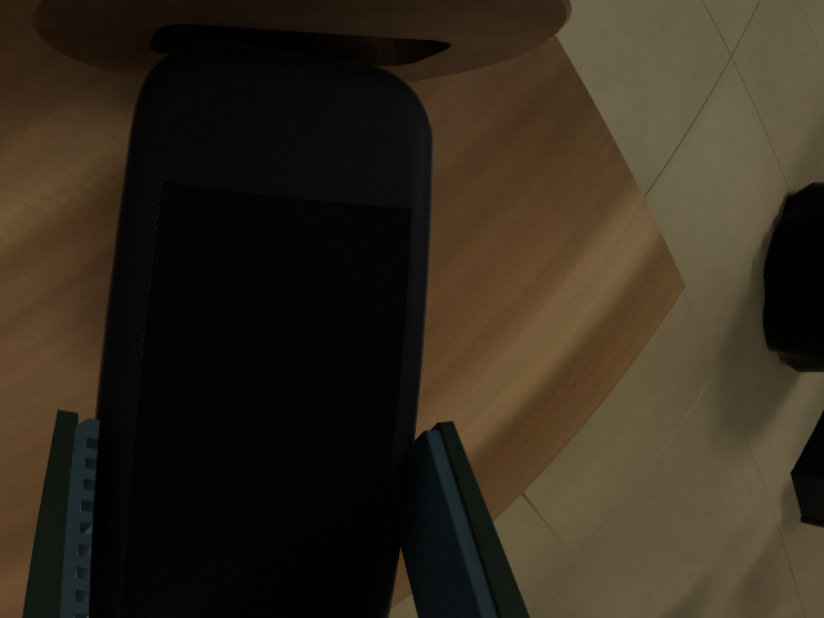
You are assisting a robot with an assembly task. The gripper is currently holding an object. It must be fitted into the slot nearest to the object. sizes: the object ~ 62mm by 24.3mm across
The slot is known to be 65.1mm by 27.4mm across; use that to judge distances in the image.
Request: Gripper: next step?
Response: Tilt the object's back end 5 deg right and 7 deg to the far side, pivoting on its leading end. Turn it 3 deg clockwise, as seen from its back end. Move the object 3.0 mm right. Then slide it straight in.

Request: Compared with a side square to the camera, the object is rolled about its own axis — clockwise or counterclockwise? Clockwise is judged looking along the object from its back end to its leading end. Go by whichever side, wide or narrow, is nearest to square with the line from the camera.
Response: clockwise

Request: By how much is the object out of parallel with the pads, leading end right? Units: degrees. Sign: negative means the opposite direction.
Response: 0

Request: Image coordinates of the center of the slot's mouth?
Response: (302, 48)

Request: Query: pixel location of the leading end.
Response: (289, 63)

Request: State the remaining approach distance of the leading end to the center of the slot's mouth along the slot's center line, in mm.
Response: 3.3 mm

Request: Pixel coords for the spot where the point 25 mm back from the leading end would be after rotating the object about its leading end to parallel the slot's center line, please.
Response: (290, 180)

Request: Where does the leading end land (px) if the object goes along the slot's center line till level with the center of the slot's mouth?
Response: (288, 48)

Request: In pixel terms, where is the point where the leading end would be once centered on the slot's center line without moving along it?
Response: (302, 63)

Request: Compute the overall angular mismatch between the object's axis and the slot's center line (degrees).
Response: 9 deg
